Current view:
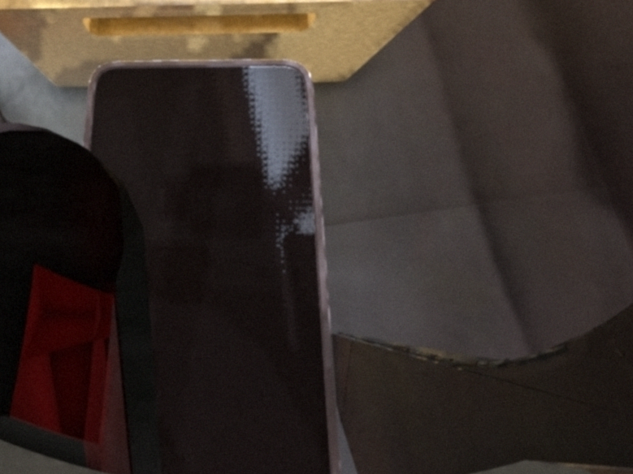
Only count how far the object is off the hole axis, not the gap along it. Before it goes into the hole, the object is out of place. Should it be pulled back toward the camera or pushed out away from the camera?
Pulled back
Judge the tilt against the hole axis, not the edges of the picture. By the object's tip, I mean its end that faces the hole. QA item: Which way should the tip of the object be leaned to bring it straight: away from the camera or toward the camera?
The tip should be leaned 4° toward the camera.
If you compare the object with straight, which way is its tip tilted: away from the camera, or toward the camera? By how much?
Away from the camera, 4 degrees
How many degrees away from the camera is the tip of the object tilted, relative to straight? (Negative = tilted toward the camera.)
4°
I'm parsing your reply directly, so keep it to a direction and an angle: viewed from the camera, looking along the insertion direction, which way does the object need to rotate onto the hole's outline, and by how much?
clockwise 3°
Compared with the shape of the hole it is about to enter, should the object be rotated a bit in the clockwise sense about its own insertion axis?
Yes
